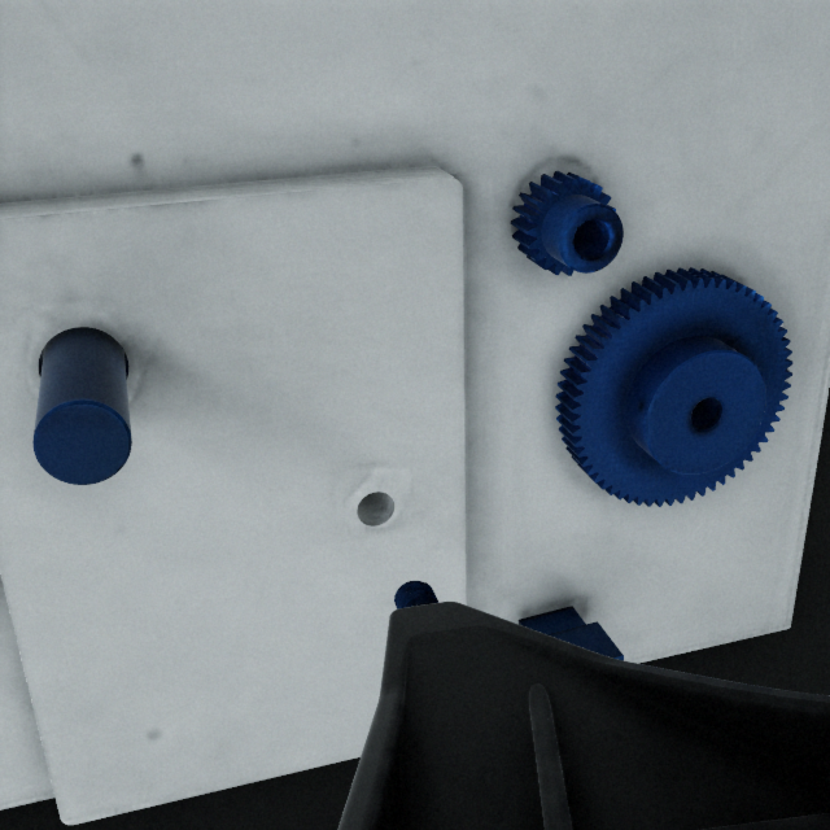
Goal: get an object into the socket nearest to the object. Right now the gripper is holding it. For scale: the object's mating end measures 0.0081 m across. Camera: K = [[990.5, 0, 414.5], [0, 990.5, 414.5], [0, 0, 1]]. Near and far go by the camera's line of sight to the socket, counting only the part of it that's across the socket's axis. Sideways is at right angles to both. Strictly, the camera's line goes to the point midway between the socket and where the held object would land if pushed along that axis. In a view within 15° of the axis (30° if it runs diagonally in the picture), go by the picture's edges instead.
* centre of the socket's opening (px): (376, 509)
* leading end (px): (414, 597)
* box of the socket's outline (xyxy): [357, 492, 394, 525]
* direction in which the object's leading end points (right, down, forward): [-0.20, -0.29, 0.94]

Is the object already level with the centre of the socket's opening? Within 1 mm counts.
no
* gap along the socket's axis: 38.7 mm
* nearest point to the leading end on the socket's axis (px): (424, 601)

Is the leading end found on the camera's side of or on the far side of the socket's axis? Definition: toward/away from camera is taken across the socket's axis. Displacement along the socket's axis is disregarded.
camera's side

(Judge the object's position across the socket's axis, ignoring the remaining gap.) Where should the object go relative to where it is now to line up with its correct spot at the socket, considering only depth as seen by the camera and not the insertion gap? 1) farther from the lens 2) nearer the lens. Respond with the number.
1

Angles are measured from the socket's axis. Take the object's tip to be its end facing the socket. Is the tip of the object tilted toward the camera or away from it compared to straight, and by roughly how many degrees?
Away from the camera, 9°

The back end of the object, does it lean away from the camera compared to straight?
No

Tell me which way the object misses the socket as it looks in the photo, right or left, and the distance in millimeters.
Left, 1.4 millimeters

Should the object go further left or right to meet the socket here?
right

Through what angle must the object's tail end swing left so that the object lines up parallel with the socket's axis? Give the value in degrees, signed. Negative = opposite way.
-2
